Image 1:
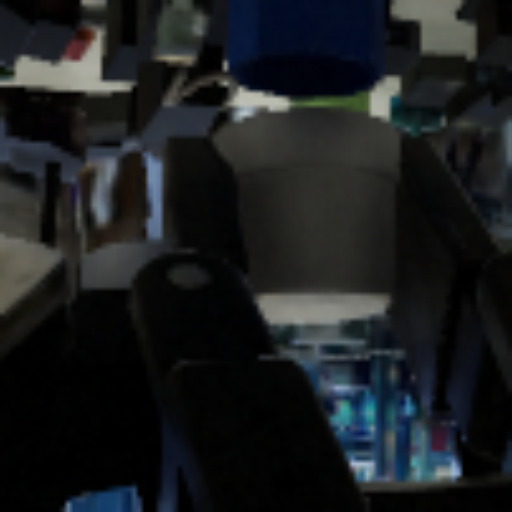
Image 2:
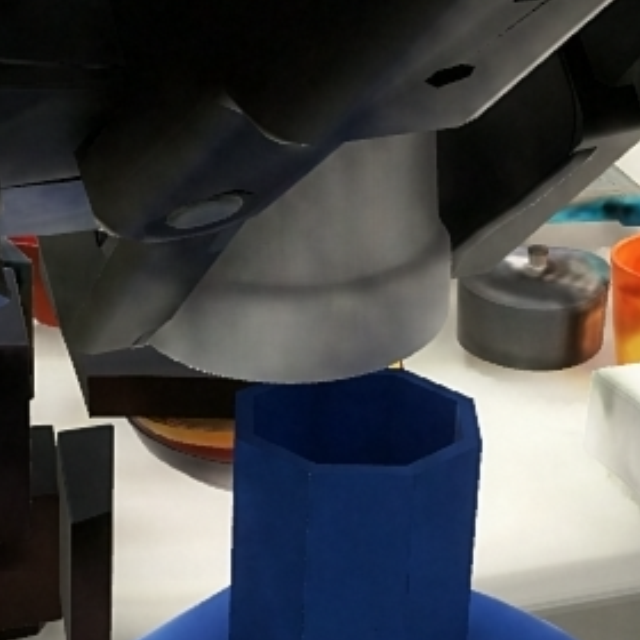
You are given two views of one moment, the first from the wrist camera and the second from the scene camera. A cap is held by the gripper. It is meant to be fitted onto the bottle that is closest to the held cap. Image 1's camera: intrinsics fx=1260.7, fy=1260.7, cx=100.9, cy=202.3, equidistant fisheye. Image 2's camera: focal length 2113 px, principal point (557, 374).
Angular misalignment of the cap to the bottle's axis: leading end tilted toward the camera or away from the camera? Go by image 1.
Away

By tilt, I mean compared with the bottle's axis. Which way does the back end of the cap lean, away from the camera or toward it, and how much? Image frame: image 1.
Toward the camera, 3 degrees.

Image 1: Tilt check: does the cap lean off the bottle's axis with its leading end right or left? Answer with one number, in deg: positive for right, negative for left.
-4

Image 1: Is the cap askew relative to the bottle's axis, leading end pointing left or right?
Left

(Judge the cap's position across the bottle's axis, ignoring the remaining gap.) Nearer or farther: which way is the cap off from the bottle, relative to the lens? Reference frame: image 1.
Farther
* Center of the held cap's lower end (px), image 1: (304, 140)
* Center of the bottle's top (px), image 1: (305, 75)
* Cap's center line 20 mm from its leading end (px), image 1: (311, 286)
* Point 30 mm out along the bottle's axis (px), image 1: (297, 309)
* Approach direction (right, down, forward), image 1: [0.07, -0.97, 0.23]
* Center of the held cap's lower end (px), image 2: (290, 305)
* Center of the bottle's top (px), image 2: (358, 417)
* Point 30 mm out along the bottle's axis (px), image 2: (378, 41)
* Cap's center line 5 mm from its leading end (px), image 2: (289, 249)
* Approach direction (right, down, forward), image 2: [-0.09, 0.91, 0.42]
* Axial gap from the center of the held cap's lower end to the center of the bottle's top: 5.5 mm
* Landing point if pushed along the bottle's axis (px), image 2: (287, 368)
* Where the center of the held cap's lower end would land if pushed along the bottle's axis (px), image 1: (305, 101)

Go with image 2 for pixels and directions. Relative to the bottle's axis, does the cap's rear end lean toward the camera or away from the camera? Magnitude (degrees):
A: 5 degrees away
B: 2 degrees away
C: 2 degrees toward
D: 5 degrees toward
D
